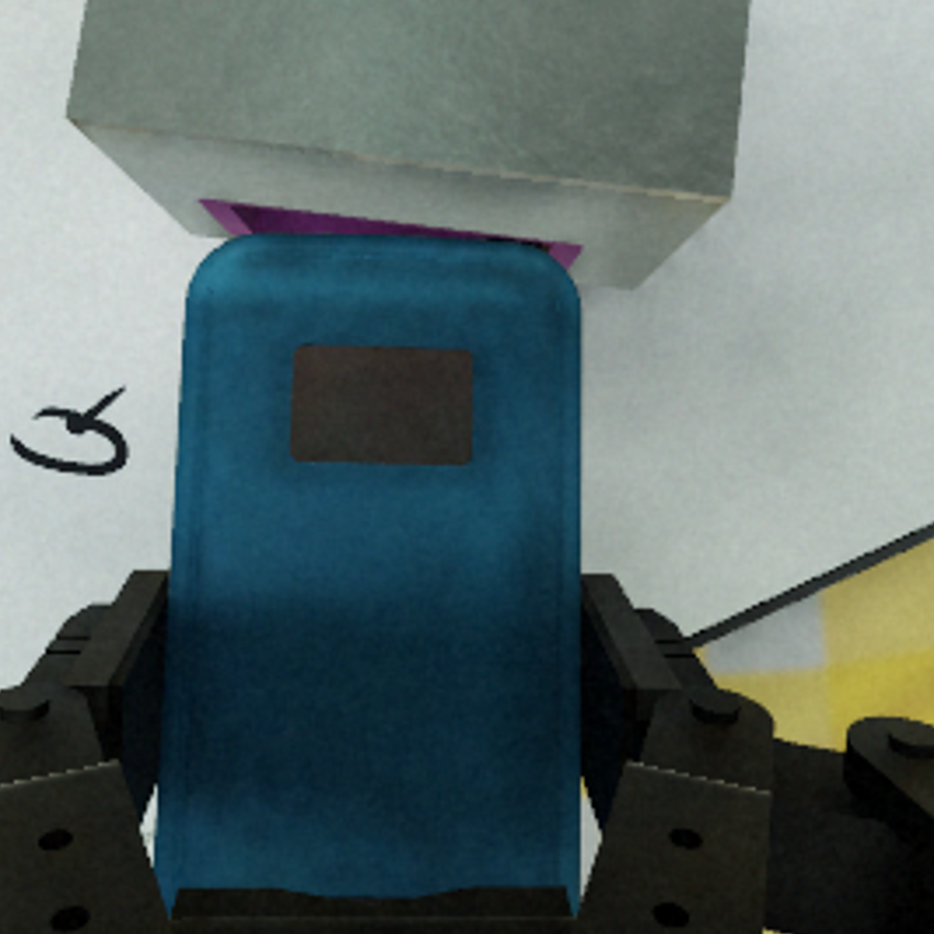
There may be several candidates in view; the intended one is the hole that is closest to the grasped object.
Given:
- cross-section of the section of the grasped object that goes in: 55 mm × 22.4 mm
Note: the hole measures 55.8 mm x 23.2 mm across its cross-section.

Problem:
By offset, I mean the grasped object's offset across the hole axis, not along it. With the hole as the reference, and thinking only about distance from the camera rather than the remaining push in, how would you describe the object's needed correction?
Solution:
Further from the camera
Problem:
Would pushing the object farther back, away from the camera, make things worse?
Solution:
No
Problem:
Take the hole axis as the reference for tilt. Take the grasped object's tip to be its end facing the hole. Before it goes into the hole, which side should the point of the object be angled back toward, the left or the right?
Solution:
It should be angled back toward the right.
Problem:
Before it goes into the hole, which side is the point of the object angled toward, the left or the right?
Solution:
It's angled toward the left.
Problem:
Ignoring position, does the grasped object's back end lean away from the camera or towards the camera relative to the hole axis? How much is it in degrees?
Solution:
0.6 degrees towards
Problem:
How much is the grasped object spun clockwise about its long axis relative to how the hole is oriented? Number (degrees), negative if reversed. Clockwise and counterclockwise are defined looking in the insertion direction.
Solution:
4.0
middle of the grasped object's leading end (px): [386, 249]
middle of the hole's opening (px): [392, 239]
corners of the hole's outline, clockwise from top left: [227, 204], [552, 244], [539, 270], [252, 235]
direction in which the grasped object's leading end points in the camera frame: [0.02, -0.99, 0.14]
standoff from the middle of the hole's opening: 8.8 mm
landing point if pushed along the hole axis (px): [394, 192]
